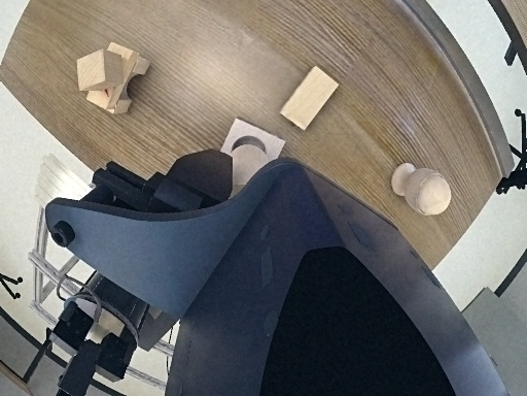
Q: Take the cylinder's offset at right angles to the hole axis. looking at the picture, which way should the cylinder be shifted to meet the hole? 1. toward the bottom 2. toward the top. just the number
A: 2
